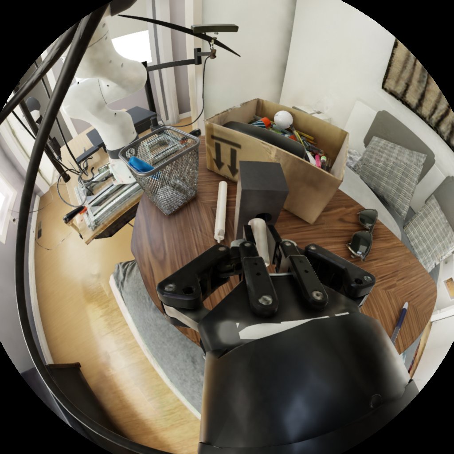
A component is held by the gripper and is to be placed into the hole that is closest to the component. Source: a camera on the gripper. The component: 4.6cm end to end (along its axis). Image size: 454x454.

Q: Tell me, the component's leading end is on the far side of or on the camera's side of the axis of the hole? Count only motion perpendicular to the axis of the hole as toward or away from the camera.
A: Camera's side

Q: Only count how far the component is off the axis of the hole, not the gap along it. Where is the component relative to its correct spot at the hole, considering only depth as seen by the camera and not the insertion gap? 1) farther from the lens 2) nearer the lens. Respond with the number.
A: 2
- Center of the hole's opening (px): (263, 217)
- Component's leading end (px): (256, 222)
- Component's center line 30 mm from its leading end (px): (258, 249)
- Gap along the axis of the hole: 8 mm
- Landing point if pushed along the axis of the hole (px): (255, 216)
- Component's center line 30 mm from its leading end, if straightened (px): (259, 249)
